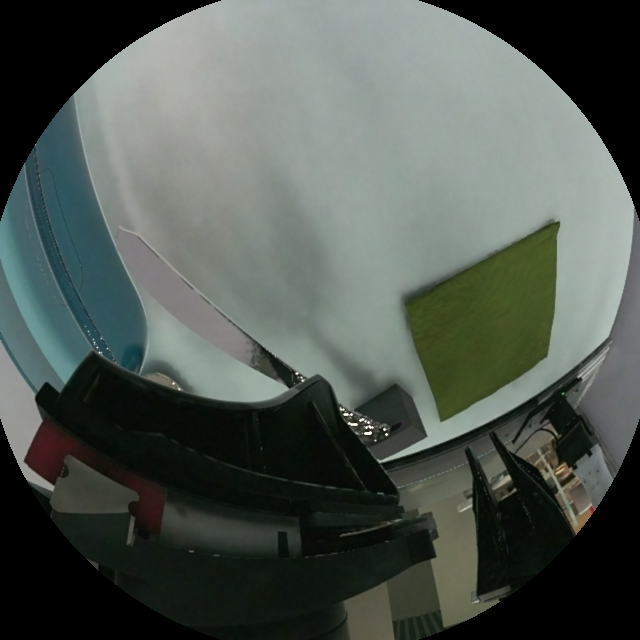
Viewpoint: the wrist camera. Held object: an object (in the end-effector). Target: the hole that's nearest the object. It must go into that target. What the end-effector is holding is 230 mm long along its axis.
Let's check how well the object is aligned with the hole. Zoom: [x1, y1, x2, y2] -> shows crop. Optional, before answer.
[320, 370, 430, 480]
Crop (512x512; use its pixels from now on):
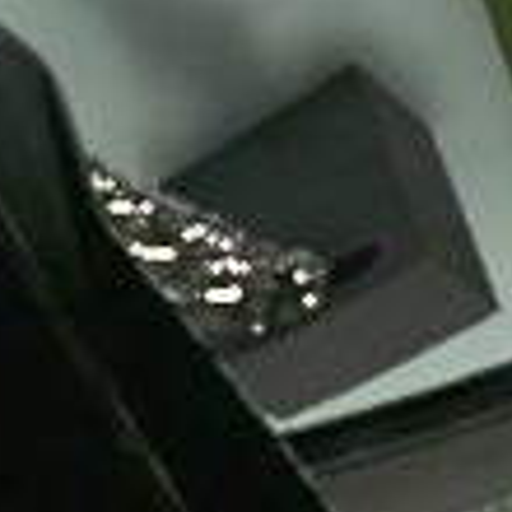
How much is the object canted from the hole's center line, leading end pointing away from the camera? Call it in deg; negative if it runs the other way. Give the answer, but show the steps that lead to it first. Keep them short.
If it were straight, the object would be seen about 37° from end-on
It's seen about 33° from end-on
Its back end leans 37 - 33 = 4° toward the camera, so its leading end points away from the camera
Answer: +4
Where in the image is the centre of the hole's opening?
(322, 282)
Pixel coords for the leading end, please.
(299, 315)
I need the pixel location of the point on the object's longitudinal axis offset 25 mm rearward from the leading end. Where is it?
(229, 277)
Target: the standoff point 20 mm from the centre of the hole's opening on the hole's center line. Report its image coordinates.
(263, 248)
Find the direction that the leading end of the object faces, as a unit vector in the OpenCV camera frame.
[0.66, 0.61, 0.44]
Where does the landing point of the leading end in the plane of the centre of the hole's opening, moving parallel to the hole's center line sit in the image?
(301, 316)
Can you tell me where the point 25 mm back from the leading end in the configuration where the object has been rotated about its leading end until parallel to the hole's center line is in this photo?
(222, 274)
